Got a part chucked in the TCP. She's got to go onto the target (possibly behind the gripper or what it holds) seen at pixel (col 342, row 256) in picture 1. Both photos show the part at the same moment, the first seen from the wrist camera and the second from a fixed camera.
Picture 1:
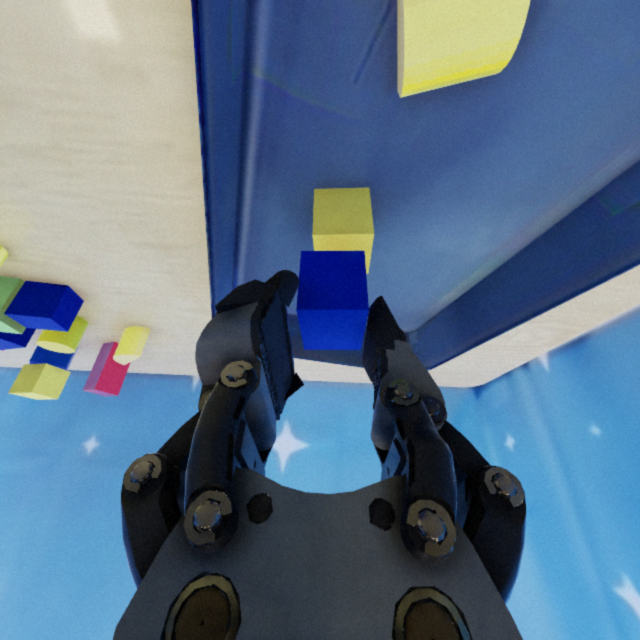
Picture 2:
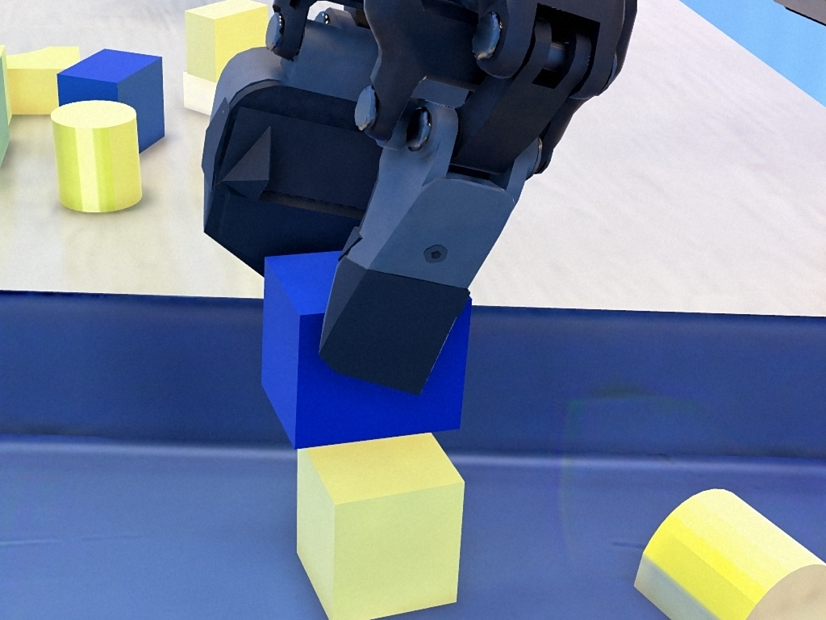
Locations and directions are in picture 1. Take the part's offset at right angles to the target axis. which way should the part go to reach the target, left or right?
right
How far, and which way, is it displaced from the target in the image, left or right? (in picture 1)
5 mm left
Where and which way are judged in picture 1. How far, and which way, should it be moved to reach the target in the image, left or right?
5 mm right
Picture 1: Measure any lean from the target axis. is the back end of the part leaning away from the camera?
no
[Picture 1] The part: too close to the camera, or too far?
Too far
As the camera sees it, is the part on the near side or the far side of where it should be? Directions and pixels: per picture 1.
the far side
